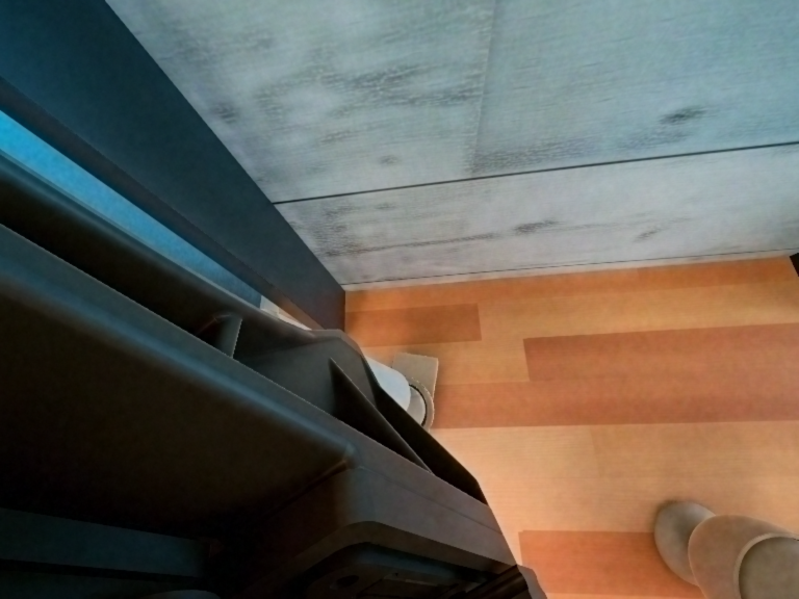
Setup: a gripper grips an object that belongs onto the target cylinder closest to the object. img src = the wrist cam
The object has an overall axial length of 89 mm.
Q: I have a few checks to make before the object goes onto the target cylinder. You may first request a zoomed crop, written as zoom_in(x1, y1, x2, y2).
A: zoom_in(320, 340, 450, 470)
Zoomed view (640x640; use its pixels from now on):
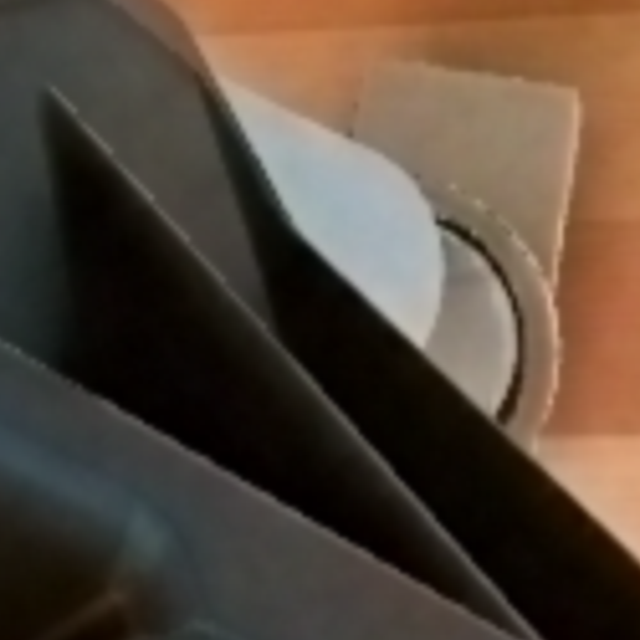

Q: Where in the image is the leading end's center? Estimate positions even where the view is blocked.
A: (323, 277)

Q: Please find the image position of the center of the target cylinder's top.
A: (373, 344)

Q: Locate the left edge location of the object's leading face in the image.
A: (210, 284)

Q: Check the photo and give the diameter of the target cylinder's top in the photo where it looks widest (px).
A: 280

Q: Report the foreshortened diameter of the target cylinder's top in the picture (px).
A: 256

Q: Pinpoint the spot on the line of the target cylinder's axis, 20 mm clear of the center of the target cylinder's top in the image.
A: (345, 349)

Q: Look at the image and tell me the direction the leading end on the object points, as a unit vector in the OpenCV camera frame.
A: [0.43, 0.40, 0.81]

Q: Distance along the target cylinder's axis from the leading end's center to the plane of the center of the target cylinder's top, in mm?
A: Hard to tell when looking along the axis: about 0 to 12 mm. A look from the side would help.

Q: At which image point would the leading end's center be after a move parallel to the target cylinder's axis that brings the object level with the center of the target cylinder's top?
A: (331, 278)

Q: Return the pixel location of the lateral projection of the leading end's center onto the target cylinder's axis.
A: (366, 345)

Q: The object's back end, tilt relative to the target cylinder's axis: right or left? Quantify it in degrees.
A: Can't tell exactly from this view: somewhere between 44° left and 11° left. A closer look or another angle would help.

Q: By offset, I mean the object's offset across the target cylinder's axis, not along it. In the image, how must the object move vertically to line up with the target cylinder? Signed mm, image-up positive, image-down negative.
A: -6.9 mm

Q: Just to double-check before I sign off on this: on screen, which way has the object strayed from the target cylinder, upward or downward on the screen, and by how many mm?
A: Upward, 6.9 mm

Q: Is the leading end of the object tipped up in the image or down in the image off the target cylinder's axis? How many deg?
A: Hard to tell from this view: probably between 17° up and 16° down. I'd look again from closer, or from another side.
